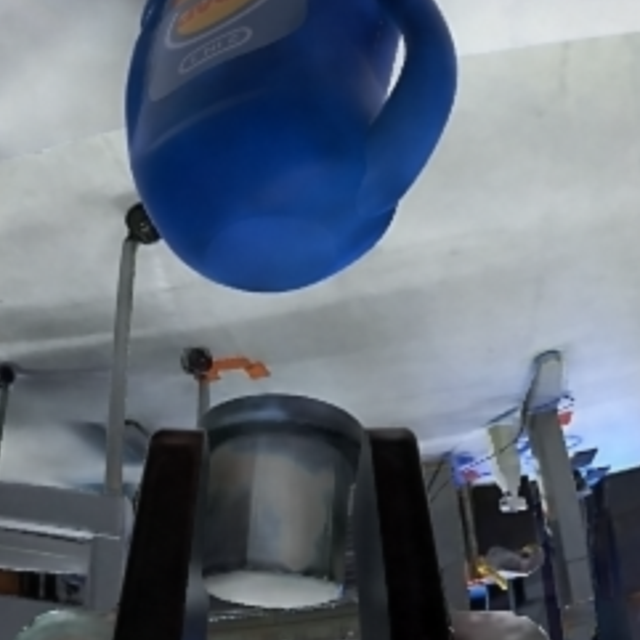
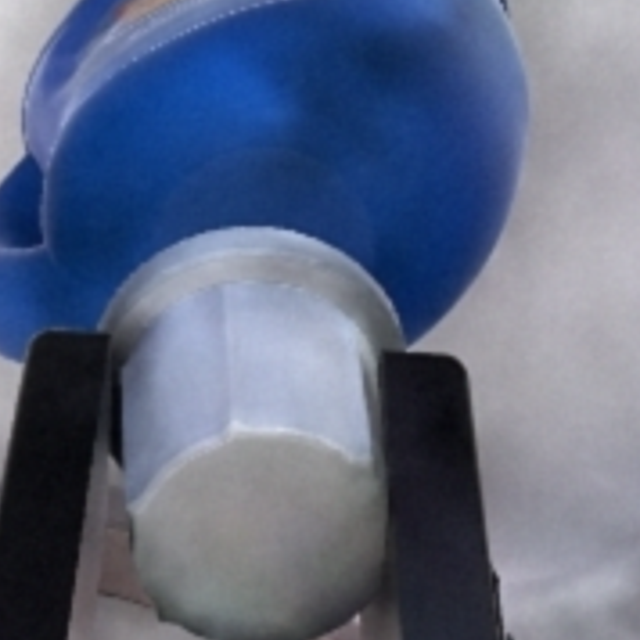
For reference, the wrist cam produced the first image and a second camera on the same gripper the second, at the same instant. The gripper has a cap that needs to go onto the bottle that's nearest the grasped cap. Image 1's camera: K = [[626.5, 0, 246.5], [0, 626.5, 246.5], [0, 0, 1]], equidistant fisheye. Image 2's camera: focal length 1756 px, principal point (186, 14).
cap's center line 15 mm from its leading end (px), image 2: (257, 470)
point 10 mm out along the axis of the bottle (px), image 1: (275, 305)
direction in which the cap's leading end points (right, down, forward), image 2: [-0.02, -0.36, 0.93]

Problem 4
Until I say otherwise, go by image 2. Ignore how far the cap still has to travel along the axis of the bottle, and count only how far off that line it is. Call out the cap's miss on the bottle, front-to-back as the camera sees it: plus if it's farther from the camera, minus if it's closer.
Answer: -2 mm

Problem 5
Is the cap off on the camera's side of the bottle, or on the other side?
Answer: the camera's side
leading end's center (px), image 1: (280, 439)

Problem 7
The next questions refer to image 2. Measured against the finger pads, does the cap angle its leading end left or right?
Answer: left
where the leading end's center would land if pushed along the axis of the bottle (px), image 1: (273, 262)
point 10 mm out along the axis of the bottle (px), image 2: (256, 287)
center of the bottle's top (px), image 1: (273, 257)
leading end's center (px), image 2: (248, 363)
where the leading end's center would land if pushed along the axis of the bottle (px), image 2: (259, 239)

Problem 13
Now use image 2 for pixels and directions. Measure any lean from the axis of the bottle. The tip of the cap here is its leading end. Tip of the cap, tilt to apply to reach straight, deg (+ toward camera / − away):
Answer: -10°
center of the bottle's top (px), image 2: (259, 254)
